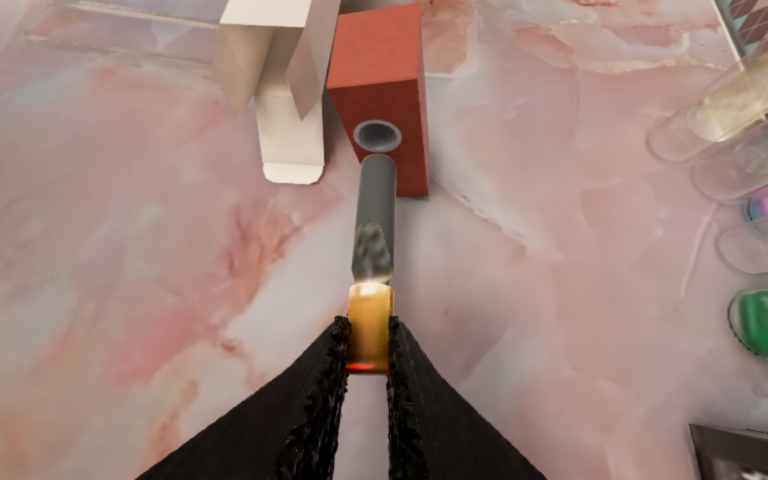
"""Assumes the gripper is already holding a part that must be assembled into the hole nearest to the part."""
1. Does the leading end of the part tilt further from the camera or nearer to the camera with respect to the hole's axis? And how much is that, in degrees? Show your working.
Leading end at (378, 165)
50 mm back along its center line: (372, 267)
If it were straight, that would be at (369, 271)
The difference has a component of 4.0 px nearer to the camera
At about 0.66 px/mm, that's 4.0 / 0.66 = 6.1 mm
Its rear end leans asin(6.1 / 50) = 7° that way, so its leading end points further from the camera
Answer: Further, 7°

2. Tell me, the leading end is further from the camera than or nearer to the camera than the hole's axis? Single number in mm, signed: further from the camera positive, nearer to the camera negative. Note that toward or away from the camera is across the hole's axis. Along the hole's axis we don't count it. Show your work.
Leading end at (378, 165), hole at (377, 137)
Gap along the axis ≈ 11.1 mm
Pushed straight in, it lands at (380, 145)
Its miss has a component of 8.3 px further from the camera
Scale that way ≈ 1.43 px/mm
Offset = 8.3 / 1.43 = 5.8 mm
Answer: 5.8

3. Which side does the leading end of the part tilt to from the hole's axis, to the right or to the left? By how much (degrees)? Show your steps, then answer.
Leading end at (378, 165)
50 mm back along its center line: (372, 267)
If it were straight, that would be at (369, 271)
The difference has a component of 2.2 px to the right
At about 2.57 px/mm, that's 2.2 / 2.57 = 0.9 mm
Its rear end leans asin(0.9 / 50) = 1° that way, so its leading end points to the left
Answer: Left, 1°
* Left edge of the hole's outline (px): (357, 135)
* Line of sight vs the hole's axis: 51°
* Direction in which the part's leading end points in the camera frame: [0.04, -0.89, 0.46]
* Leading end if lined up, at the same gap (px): (375, 157)
